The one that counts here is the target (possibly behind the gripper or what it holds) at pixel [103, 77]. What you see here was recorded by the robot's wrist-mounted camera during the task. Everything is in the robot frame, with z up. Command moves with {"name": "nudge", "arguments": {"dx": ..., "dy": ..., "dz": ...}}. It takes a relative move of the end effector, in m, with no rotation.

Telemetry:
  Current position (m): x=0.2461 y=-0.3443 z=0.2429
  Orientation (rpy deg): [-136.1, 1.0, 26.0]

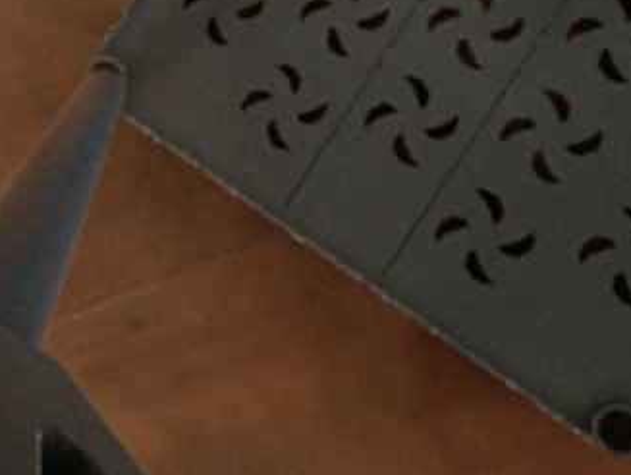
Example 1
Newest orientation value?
[-136.1, 1.0, 26.0]
